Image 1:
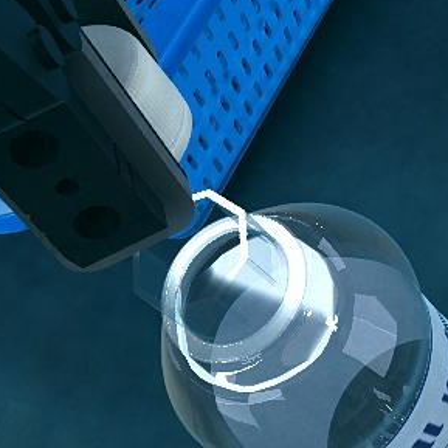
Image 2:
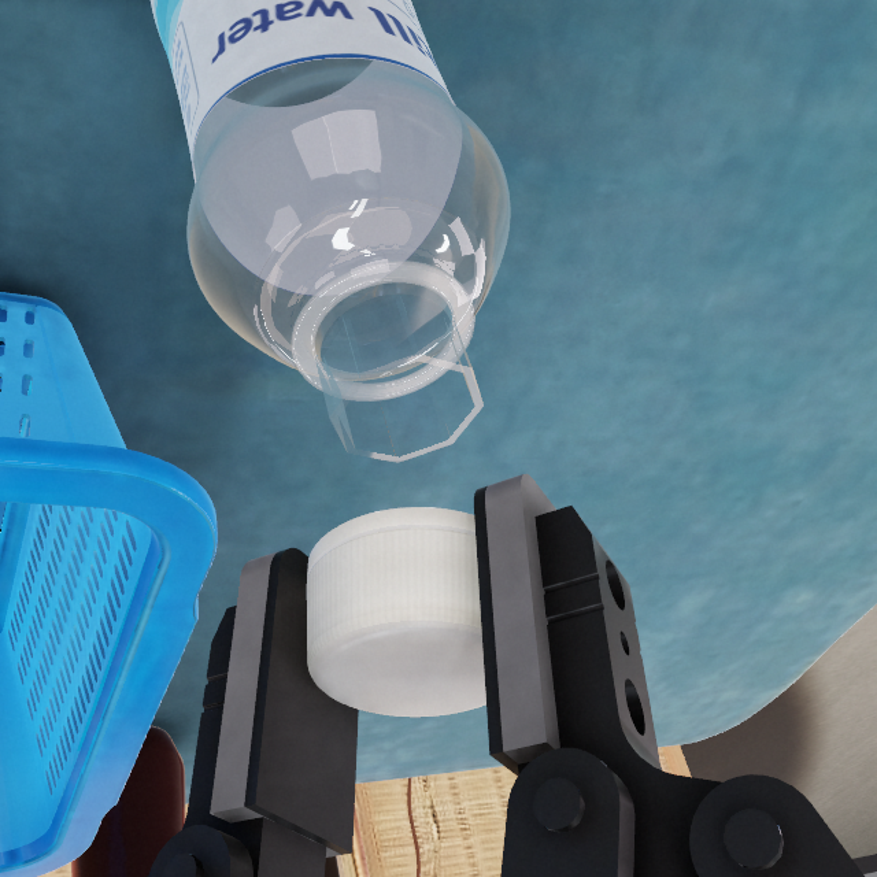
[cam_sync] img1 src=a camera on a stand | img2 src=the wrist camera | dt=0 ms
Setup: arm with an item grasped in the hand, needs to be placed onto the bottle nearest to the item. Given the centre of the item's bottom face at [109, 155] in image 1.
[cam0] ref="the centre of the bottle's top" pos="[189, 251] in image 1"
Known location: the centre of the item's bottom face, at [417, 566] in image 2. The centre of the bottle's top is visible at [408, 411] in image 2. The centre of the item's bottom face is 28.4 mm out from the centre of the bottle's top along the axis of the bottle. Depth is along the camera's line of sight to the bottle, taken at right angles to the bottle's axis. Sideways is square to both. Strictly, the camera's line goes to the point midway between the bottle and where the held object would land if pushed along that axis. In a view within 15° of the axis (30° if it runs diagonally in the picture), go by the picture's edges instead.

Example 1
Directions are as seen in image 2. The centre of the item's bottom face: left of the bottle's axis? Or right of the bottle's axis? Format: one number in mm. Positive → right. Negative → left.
-5.3

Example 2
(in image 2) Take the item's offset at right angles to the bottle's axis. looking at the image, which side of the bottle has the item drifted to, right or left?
left

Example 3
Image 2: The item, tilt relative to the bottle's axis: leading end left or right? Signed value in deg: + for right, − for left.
13

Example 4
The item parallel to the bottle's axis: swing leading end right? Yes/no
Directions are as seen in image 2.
No
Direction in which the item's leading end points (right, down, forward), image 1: [0.32, 0.64, 0.70]
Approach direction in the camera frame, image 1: [0.32, 0.45, 0.83]
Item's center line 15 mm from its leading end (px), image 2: [418, 663]
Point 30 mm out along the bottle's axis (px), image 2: [456, 566]
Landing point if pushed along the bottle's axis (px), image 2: [375, 418]
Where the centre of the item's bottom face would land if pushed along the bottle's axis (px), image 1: [192, 225]

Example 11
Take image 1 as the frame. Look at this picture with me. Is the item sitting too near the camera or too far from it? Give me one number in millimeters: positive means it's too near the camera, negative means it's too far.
-3.4 mm

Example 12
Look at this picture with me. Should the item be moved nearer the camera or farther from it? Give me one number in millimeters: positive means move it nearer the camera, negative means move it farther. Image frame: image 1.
+3.4 mm
